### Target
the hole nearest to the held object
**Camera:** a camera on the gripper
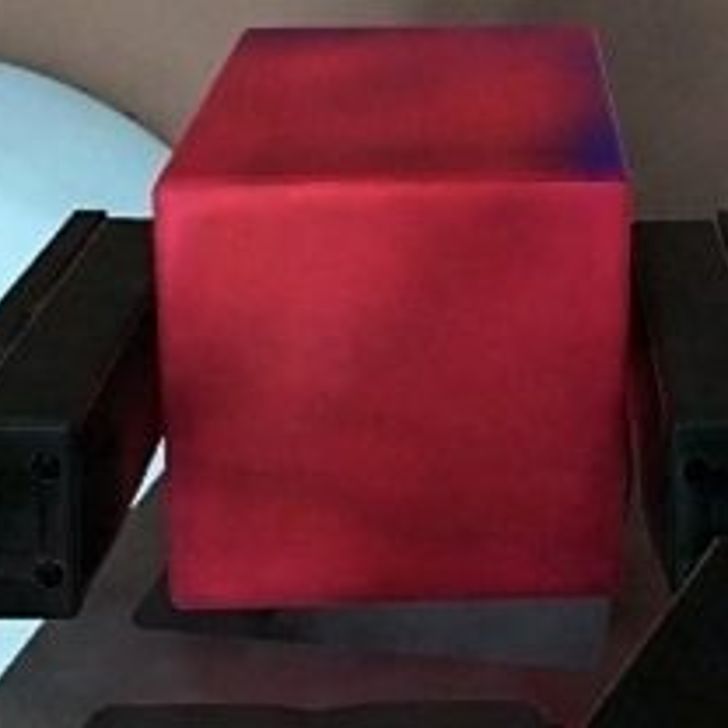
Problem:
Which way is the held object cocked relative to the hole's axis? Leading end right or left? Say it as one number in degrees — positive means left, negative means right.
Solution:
1
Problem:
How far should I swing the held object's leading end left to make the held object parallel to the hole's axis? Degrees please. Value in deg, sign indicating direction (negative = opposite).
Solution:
-1
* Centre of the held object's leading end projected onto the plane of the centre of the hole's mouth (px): (413, 498)
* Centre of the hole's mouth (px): (420, 497)
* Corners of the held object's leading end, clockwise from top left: (252, 353), (590, 347), (623, 605), (167, 618)
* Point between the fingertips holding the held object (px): (418, 266)
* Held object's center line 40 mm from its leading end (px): (408, 164)
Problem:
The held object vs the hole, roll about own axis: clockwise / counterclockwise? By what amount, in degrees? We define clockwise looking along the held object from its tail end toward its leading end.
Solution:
Counterclockwise, 12°
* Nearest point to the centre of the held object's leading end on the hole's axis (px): (419, 461)
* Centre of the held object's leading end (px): (411, 461)
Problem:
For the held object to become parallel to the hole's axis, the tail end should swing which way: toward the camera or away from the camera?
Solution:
Away
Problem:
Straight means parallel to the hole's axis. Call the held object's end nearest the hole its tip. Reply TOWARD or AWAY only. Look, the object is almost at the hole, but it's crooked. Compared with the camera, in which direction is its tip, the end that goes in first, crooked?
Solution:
AWAY
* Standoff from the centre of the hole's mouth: 5 mm
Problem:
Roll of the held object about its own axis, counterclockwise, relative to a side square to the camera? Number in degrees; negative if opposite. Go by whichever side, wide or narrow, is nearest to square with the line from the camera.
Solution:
-4
